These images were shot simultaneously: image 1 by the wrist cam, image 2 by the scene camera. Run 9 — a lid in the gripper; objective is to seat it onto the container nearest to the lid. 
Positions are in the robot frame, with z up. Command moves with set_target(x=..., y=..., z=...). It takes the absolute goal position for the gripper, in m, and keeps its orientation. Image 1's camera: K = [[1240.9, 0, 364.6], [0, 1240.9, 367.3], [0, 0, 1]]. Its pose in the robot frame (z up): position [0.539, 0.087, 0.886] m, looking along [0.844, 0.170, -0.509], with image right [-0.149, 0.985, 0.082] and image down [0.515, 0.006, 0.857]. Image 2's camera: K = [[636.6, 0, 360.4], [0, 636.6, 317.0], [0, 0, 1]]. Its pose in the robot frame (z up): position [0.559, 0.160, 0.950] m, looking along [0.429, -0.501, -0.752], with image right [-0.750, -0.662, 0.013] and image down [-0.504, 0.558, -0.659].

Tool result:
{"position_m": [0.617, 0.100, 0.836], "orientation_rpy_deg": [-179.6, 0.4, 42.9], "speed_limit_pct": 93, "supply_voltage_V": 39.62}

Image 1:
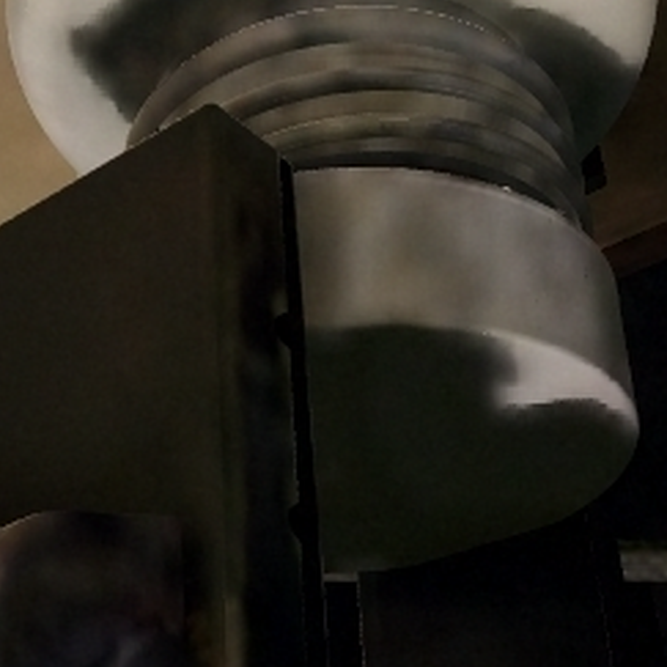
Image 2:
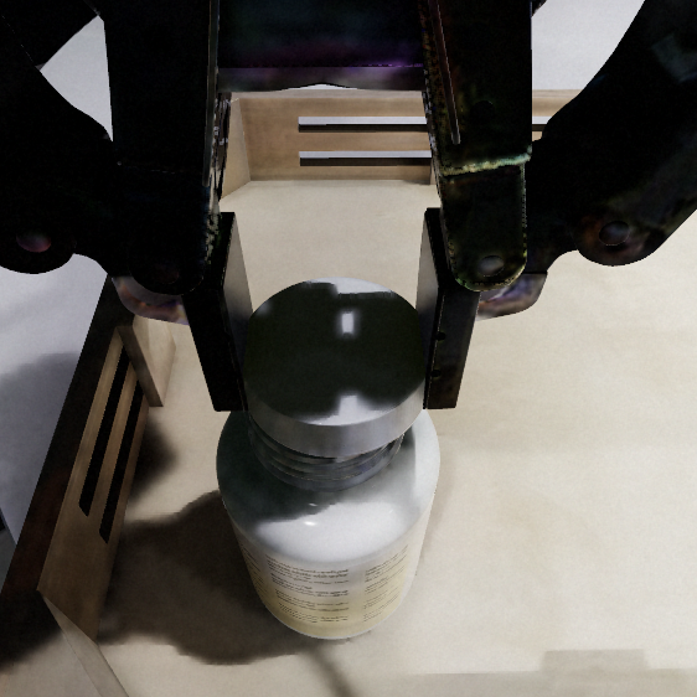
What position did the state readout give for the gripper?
[0.617, 0.100, 0.836]

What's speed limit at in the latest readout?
93%

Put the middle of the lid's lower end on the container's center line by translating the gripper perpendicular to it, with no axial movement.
set_target(x=0.618, y=0.102, z=0.836)
